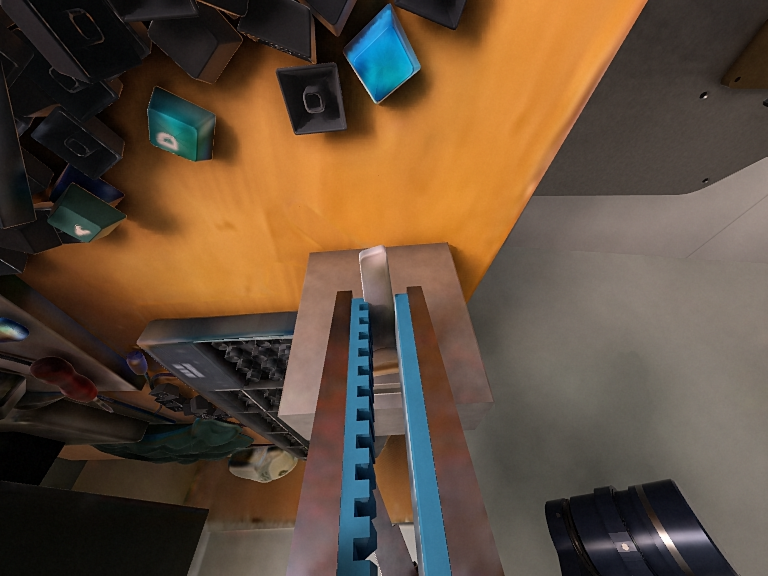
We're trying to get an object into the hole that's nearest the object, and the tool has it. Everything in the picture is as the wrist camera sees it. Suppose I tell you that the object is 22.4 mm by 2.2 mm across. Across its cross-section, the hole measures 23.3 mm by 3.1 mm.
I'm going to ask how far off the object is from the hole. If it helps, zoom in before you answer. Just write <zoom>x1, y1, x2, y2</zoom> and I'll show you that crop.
<zoom>270, 210, 530, 470</zoom>
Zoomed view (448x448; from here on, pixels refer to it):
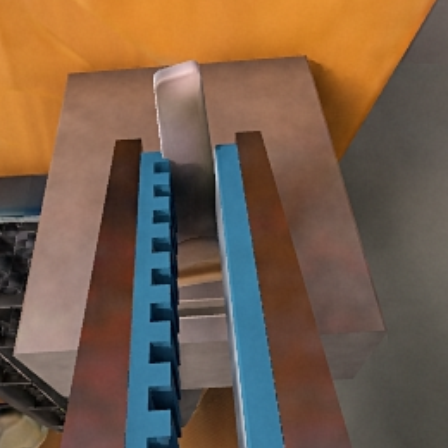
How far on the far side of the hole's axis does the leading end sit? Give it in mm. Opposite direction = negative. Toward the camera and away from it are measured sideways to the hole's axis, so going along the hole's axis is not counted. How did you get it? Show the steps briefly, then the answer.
Leading end at (202, 279), hole at (204, 308)
Gap along the axis ≈ 1.7 mm
Pushed straight in, it lands at (203, 282)
Its miss has a component of 25.1 px away from the camera
Scale that way ≈ 4.72 px/mm
Offset = 25.1 / 4.72 = 5.3 mm
=> 5.3
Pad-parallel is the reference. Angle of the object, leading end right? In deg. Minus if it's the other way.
1
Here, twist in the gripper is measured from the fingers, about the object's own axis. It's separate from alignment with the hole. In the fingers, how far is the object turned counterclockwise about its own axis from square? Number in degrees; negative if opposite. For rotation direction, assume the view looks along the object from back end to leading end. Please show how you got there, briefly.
Across its leading end, its midline runs from (151, 288) to (253, 270)
Square in the fingers, that would run from (151, 283) to (254, 275)
So it's rolled about 6° counterclockwise
=> 6
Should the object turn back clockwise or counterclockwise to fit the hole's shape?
clockwise
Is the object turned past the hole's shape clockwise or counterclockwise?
counterclockwise
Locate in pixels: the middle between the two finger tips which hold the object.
(191, 181)
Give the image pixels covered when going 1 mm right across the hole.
4.9
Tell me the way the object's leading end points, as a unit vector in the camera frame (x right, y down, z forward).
[0.05, 0.63, 0.77]
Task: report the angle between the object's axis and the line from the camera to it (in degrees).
22
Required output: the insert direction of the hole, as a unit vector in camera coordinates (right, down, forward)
[0.06, 0.64, 0.76]
